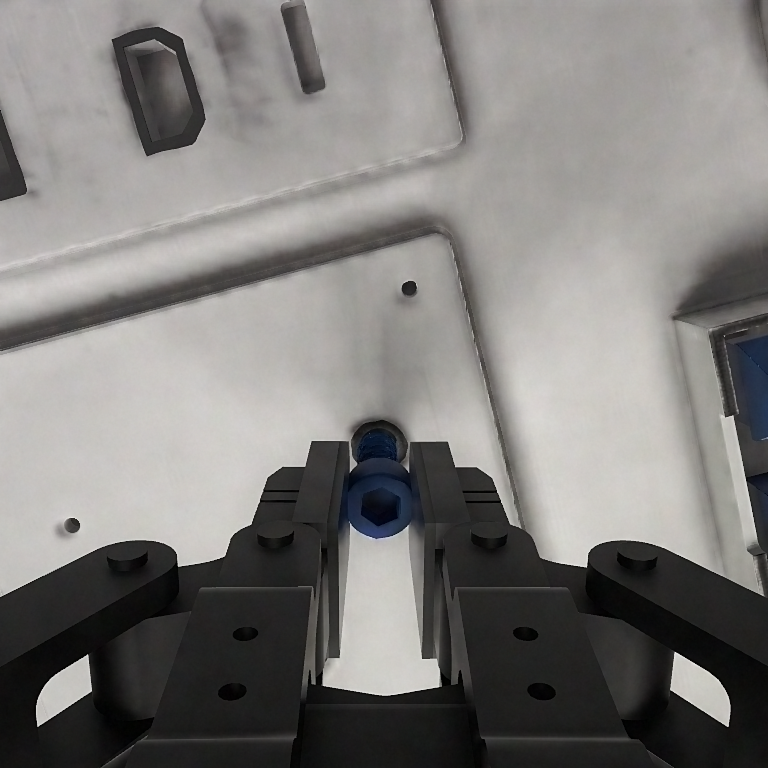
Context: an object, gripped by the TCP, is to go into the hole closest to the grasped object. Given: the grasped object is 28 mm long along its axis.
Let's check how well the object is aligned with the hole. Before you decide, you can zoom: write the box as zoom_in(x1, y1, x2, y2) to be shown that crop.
zoom_in(310, 390, 430, 510)
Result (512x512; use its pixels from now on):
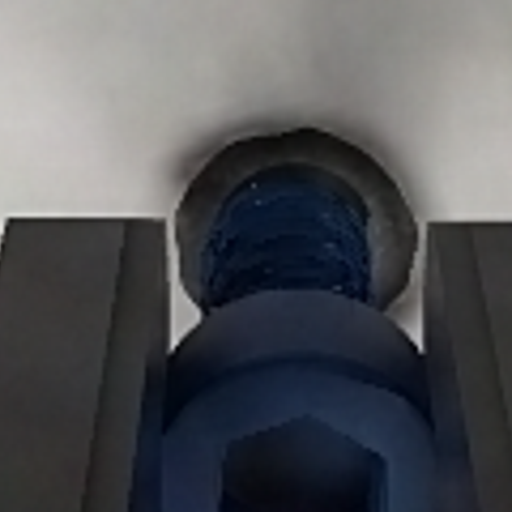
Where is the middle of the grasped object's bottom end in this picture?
(286, 253)
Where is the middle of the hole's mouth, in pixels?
(294, 243)
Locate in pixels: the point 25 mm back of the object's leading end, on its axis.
(297, 467)
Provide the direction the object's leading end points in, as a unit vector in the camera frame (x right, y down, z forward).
[-0.03, -0.29, 0.96]
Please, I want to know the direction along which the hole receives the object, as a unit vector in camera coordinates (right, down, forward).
[-0.01, -0.17, 0.98]
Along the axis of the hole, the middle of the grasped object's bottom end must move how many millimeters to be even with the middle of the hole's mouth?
Hard to tell when looking along the axis: roughly 0 to 9 mm. A look from the side would help.
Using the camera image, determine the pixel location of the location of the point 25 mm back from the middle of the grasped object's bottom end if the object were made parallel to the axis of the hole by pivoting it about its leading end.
(289, 401)
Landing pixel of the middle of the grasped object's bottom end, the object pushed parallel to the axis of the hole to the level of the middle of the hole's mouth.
(286, 248)
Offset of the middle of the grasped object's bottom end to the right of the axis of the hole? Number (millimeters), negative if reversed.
-0.4
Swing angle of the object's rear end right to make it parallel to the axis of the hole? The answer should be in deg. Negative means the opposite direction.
-1
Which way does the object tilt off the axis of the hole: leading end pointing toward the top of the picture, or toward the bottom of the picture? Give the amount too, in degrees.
Up, 7°
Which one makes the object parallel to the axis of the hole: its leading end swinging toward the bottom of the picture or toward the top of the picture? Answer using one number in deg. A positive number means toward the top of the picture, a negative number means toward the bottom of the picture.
-7
